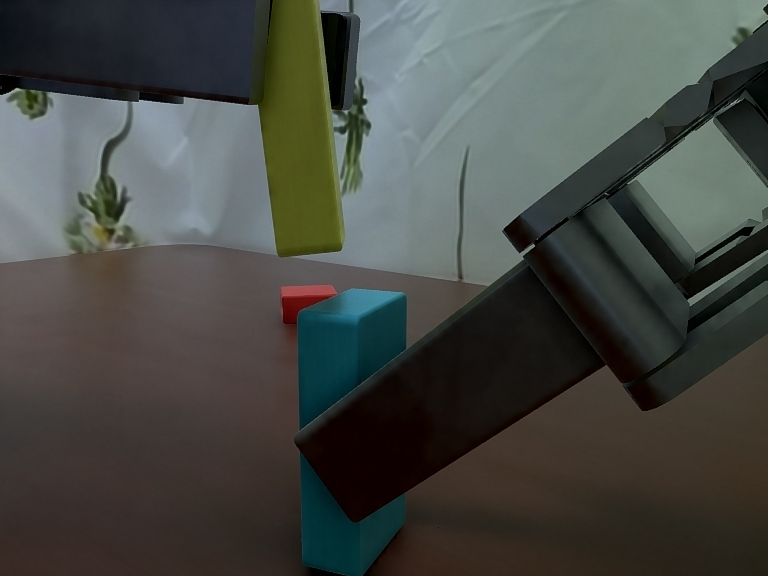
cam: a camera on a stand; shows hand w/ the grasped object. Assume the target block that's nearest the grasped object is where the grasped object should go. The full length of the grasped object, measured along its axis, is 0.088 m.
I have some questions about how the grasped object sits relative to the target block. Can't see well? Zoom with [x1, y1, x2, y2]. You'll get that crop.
[50, 40, 480, 470]
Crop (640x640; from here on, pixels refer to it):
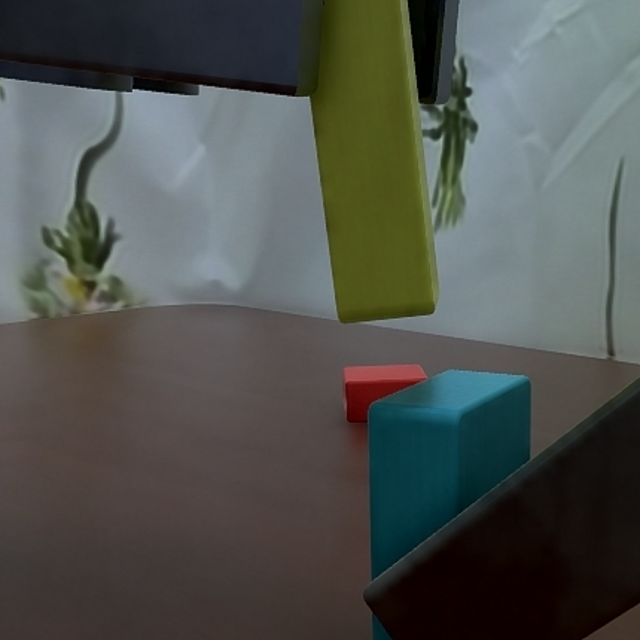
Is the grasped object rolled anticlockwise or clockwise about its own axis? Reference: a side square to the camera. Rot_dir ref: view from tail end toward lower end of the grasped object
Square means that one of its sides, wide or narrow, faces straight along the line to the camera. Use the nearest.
clockwise
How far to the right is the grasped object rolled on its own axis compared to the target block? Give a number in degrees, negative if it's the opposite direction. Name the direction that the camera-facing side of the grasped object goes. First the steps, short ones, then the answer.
Across its lower end, its midline runs from [348, 314] to [438, 305]
Matched to the target block, that would run from [354, 312] to [433, 307]
So it's rolled about 24° to the right
=> +24
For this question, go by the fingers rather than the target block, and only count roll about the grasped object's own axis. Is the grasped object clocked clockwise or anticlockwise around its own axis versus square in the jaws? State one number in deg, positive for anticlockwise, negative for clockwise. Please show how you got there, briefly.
Across its lower end, its midline runs from [348, 314] to [438, 305]
Square in the fingers, that would run from [355, 312] to [433, 307]
So it's rolled about 25° anticlockwise
=> +25
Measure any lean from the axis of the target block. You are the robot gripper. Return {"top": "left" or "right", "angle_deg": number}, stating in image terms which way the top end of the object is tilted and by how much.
{"top": "left", "angle_deg": 5}
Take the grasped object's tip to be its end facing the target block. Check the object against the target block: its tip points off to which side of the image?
Right
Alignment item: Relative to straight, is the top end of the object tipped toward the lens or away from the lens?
The top end is tipped 2° away from the lens.
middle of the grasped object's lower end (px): [393, 310]
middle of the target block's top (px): [454, 387]
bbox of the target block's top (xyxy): [365, 367, 532, 411]
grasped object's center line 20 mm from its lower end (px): [377, 172]
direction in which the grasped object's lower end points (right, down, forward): [0.10, 0.98, 0.16]
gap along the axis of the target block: 11.7 mm
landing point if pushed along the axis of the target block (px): [395, 388]
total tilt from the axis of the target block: 6°
